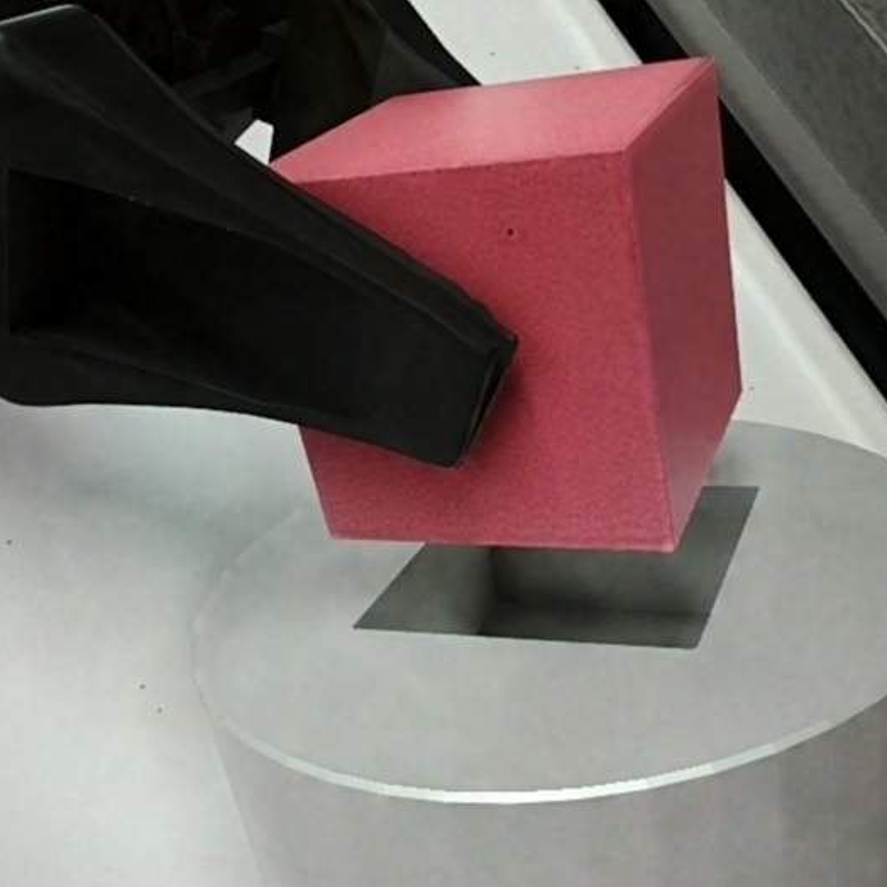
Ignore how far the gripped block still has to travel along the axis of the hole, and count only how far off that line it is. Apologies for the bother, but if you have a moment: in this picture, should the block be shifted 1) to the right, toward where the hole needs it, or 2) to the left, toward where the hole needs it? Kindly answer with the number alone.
1
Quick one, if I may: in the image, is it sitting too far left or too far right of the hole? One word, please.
left
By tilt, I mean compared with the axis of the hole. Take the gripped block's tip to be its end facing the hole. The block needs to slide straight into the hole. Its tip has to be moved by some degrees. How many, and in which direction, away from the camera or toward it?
4 degrees, toward the camera.
